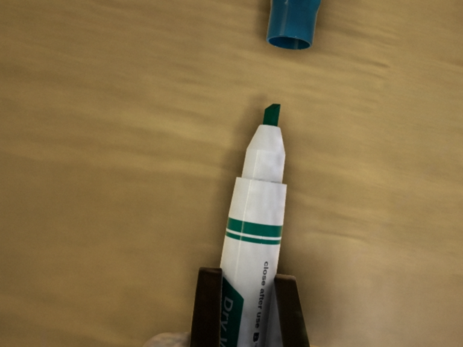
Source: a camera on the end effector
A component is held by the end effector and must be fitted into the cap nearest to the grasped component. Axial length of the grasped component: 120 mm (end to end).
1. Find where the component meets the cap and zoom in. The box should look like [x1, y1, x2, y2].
[180, 0, 380, 200]
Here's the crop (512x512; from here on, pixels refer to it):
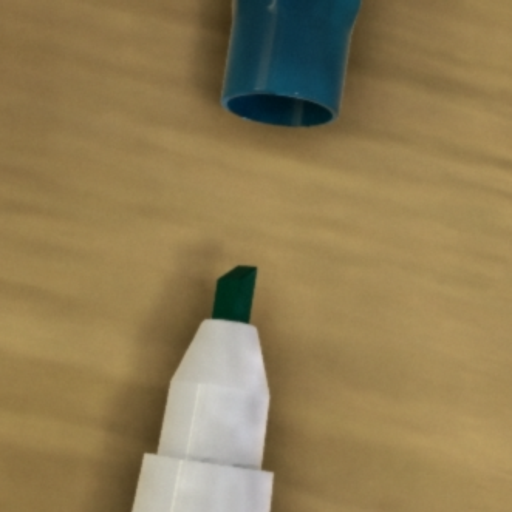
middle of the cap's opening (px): (279, 110)
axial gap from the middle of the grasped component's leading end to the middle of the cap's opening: 19.5 mm
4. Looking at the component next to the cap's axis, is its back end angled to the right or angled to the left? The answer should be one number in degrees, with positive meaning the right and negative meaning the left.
-0.3
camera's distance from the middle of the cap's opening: 15.3 cm
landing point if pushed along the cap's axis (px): (265, 103)
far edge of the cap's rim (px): (277, 124)
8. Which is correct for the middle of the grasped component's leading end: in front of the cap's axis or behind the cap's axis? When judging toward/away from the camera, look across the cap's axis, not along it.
in front
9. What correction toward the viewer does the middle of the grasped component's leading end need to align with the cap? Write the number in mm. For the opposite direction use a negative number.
-2.2
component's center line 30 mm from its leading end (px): (205, 507)
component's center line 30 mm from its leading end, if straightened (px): (206, 507)
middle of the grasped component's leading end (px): (242, 263)
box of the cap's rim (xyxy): [226, 94, 332, 126]
